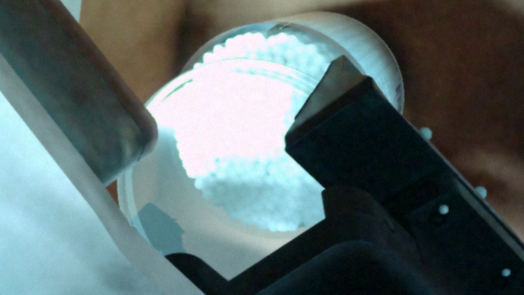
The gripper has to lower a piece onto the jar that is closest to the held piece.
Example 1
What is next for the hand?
Swing the piece's back end 3° to the left, pivoting on its leading end. Shift the piece 5.2 mm to the left and 9.7 mm toward the top of the picture. Then slide it straight on.
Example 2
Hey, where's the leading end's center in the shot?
(249, 194)
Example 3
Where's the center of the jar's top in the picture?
(267, 134)
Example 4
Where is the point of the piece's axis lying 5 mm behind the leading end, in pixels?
(244, 200)
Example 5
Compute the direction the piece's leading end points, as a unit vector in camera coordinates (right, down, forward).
[0.27, -0.22, 0.94]
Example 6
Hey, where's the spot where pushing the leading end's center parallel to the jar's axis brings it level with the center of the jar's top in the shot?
(281, 163)
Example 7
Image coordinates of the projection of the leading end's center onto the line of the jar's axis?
(232, 160)
